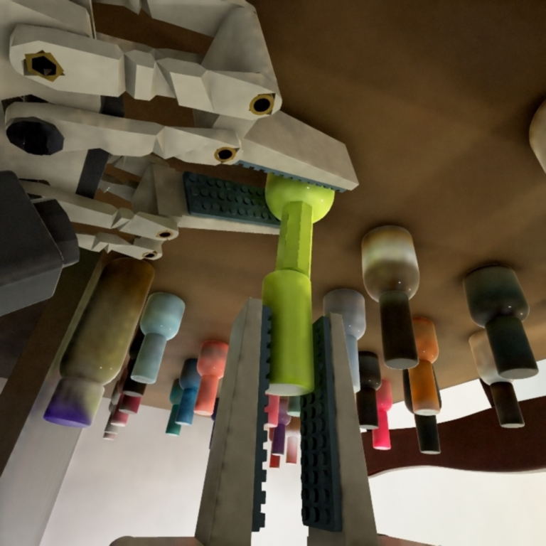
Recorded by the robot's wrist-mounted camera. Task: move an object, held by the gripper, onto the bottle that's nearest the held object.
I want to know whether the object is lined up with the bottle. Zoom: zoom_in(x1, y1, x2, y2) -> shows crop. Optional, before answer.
zoom_in(180, 200, 400, 420)
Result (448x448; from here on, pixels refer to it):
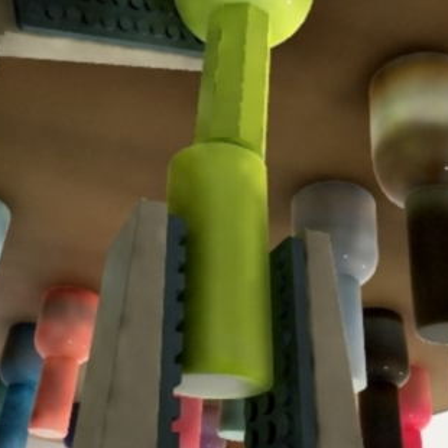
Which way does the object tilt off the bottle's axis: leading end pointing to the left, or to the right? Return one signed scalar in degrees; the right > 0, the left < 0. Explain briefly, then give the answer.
Leading end at x=217, y=166
30 mm back along its center line: x=214, y=340
If it were straight, that would be at x=202, y=336
The difference has a component of 12.0 px to the right
At about 6.8 px/mm, that's 12.0 / 6.8 = 1.8 mm
Its tail end leans asin(1.8 / 30) = 3° that way, so its leading end points to the left
Answer: -3
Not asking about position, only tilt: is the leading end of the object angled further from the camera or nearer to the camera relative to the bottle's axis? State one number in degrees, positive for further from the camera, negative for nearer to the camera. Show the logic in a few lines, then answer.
If it were straight, the object would be seen about 56° from end-on
It's seen about 60° from end-on
Its tail end leans 60 - 56 = 4° further from the camera, so its leading end points nearer to the camera
Answer: -4
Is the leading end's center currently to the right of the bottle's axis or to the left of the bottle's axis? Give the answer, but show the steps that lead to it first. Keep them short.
Leading end at x=217, y=166, bottle at x=228, y=157
Gap along the axis ≈ 3.1 mm
Pushed straight on, it lands at x=218, y=151
Its miss has a component of 10.8 px to the left
Scale that way ≈ 5.75 px/mm
Offset = 10.8 / 5.75 = 1.9 mm
Answer: left
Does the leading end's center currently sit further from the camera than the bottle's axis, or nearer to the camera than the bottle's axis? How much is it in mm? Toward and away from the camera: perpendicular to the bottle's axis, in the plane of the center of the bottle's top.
1.6 mm nearer
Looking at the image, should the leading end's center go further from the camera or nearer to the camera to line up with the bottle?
further
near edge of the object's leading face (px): x=219, y=140
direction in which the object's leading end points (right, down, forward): [0.04, -0.85, 0.52]
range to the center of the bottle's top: 12.3 cm
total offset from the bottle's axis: 2.5 mm
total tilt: 5°
